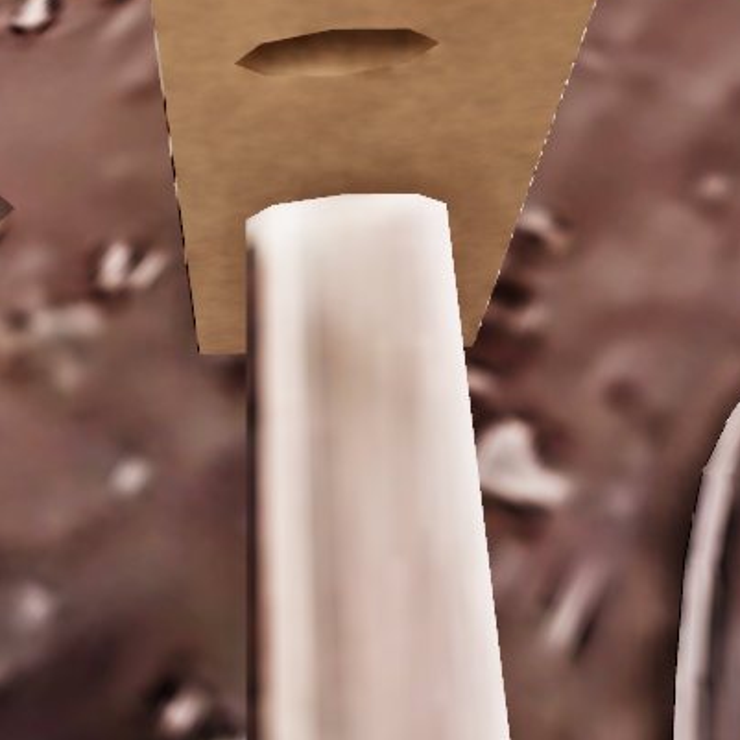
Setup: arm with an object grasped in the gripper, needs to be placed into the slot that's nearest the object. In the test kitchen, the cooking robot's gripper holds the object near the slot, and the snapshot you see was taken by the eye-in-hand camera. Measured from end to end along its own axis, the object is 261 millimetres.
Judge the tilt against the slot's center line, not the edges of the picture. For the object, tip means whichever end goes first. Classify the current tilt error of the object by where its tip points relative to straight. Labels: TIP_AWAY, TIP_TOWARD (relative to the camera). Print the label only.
TIP_AWAY
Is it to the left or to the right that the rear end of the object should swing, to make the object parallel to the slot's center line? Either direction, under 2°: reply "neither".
neither
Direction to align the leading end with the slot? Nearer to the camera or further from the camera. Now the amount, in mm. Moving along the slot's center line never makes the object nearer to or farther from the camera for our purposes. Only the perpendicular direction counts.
Nearer, 3.3 mm
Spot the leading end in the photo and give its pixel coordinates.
[345, 211]
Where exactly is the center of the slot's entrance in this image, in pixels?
[336, 53]
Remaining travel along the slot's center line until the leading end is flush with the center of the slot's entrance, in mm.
11.5 mm
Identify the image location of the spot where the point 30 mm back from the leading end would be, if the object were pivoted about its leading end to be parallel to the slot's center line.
[377, 664]
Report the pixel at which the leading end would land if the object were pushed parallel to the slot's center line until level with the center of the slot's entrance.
[336, 82]
